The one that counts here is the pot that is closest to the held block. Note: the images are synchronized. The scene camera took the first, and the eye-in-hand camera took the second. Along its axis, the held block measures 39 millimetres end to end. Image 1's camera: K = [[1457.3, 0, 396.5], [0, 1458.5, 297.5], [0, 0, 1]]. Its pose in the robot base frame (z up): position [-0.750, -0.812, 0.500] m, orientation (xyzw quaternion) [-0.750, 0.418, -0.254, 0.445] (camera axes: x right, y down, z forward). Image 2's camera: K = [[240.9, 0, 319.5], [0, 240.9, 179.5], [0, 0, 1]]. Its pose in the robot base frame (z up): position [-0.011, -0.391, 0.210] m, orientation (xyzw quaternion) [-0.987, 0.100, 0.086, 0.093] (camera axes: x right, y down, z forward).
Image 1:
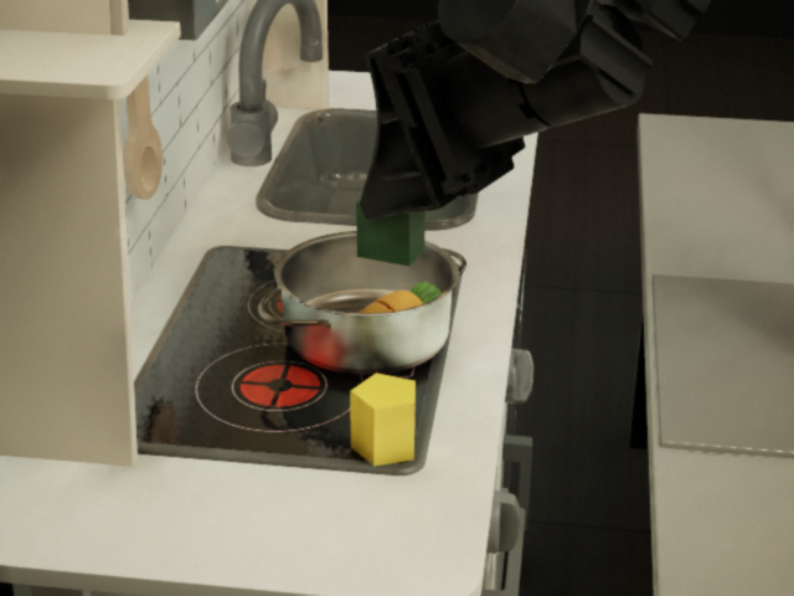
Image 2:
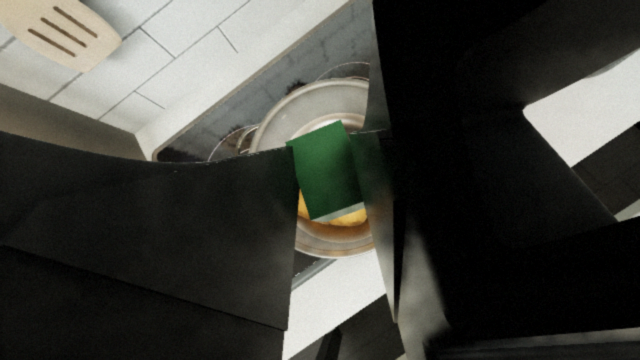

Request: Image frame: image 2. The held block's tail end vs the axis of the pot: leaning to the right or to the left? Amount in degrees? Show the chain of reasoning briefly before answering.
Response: Lower end at (337, 183)
30 mm back along its center line: (329, 173)
If it were straight, that would be at (329, 173)
The difference has a component of 0.4 px to the left
At about 2.16 px/mm, that's 0.4 / 2.16 = 0.2 mm
Its tail end leans asin(0.2 / 30) = 0° that way
=> 0 degrees

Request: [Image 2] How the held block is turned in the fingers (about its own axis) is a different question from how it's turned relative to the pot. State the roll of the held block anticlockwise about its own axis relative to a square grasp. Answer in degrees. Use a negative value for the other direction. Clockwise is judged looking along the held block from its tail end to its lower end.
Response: 11

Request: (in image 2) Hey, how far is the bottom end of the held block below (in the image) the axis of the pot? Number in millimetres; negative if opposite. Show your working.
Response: Lower end at (337, 183), pot at (332, 162)
Gap along the axis ≈ 16.5 mm
Pushed straight in, it lands at (340, 187)
Its miss has a component of 25.1 px toward the bottom of the picture
Scale that way ≈ 1.5 px/mm
Offset = 25.1 / 1.5 = 16.7 mm
=> 16.7
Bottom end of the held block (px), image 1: (391, 253)
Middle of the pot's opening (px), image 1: (367, 270)
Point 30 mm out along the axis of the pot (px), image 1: (367, 229)
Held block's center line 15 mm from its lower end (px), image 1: (391, 232)
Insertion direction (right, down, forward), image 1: [-0.01, 0.88, 0.47]
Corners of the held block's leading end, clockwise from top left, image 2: (306, 163), (348, 147), (371, 205), (326, 221)
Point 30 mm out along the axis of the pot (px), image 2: (324, 149)
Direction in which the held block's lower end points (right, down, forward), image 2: [0.19, 0.18, 0.96]
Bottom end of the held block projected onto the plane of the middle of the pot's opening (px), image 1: (390, 275)
